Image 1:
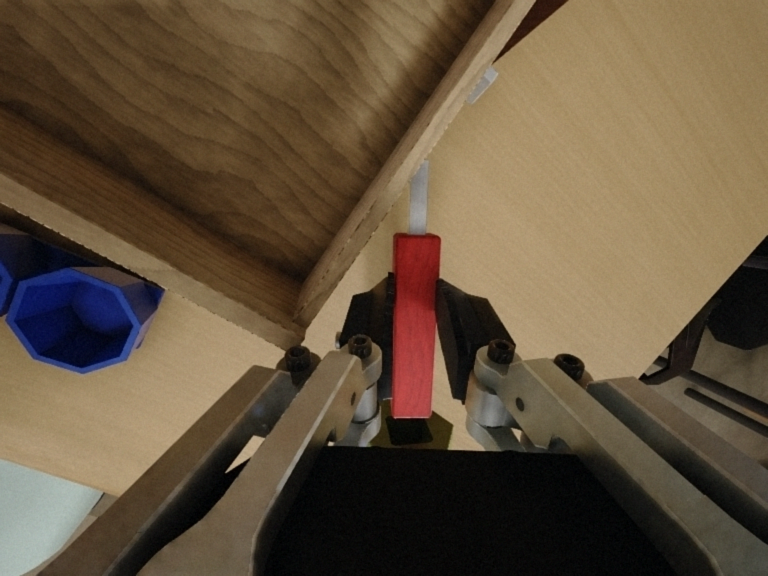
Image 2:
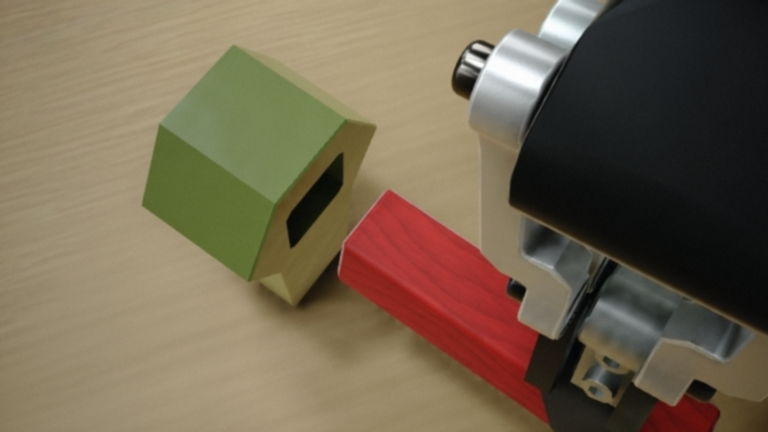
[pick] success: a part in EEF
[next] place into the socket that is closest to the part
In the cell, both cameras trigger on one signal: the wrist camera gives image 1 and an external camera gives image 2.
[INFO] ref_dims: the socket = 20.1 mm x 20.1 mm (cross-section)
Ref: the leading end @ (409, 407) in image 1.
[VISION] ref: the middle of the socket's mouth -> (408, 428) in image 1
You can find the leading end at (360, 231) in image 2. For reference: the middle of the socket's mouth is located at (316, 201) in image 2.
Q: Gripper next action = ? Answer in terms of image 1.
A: Turn the part 6 degrees anticlockwise, as seen from its back end. Then guide it straight in.

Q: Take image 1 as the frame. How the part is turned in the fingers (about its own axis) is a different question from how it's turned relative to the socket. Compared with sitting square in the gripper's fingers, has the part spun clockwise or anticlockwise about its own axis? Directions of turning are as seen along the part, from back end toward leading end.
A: Anticlockwise

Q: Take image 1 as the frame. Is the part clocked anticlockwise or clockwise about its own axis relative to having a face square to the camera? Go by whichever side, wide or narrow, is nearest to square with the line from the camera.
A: Anticlockwise

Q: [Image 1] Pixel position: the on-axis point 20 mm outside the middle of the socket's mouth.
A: (410, 392)

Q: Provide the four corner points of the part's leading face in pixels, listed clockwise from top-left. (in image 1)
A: (389, 396), (424, 395), (431, 419), (392, 420)

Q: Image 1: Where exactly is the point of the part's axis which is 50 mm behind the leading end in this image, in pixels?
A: (413, 307)

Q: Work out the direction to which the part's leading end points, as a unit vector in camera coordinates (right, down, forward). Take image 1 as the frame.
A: [-0.01, 0.97, 0.25]

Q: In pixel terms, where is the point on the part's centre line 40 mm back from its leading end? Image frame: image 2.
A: (514, 336)

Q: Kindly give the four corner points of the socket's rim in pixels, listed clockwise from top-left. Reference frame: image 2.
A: (343, 148), (343, 186), (290, 251), (285, 218)

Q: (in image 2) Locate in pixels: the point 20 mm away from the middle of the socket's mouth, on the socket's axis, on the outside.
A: (389, 252)

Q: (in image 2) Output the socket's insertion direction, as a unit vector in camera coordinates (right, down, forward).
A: [-0.81, -0.55, 0.18]

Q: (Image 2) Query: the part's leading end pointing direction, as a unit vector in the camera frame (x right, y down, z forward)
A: [-0.82, -0.55, 0.17]

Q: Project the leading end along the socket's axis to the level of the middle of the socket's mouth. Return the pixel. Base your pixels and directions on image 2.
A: (316, 201)

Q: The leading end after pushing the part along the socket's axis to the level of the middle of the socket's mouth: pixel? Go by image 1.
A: (408, 428)
